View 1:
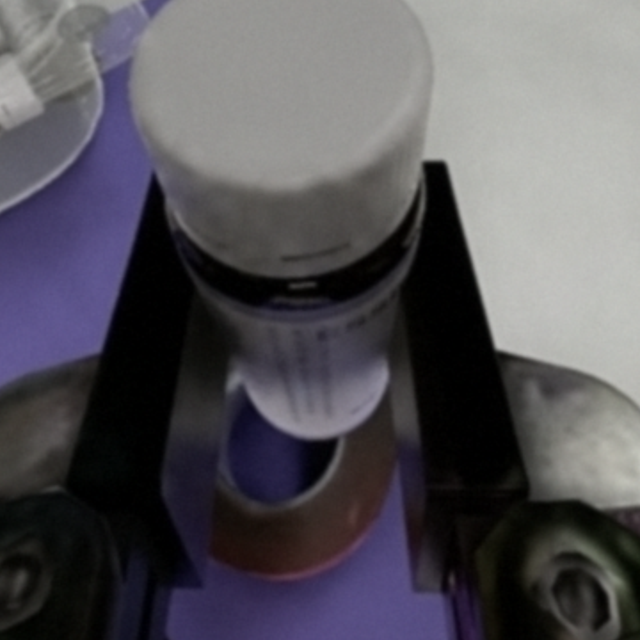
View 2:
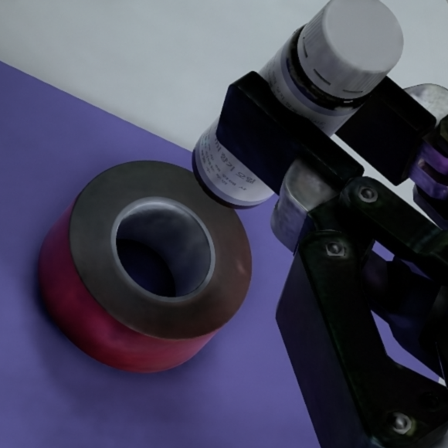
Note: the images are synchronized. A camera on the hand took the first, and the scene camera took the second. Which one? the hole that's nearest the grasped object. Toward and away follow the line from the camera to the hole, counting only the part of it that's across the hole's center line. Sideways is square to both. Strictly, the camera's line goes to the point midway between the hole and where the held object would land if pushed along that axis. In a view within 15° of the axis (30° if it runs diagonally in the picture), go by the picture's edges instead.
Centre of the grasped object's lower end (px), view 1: [315, 367]
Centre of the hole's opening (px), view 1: [274, 428]
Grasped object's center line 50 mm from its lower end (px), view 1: [299, 231]
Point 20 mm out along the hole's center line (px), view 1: [265, 406]
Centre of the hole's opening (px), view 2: [164, 248]
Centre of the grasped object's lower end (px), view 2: [231, 169]
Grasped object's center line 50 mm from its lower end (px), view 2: [314, 82]
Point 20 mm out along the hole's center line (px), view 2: [193, 218]
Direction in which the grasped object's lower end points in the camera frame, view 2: [-0.41, 0.39, 0.83]
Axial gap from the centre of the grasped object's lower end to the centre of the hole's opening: 33.1 mm
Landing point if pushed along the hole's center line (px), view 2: [182, 222]
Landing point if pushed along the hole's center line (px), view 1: [321, 412]
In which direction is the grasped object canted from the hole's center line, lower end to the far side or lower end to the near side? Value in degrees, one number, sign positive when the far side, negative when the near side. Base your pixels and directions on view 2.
0
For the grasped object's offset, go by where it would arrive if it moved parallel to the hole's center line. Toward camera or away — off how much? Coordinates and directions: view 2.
10.1 mm away from the camera.
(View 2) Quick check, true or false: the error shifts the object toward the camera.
False
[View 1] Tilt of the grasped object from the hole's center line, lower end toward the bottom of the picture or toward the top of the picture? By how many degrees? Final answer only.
0°
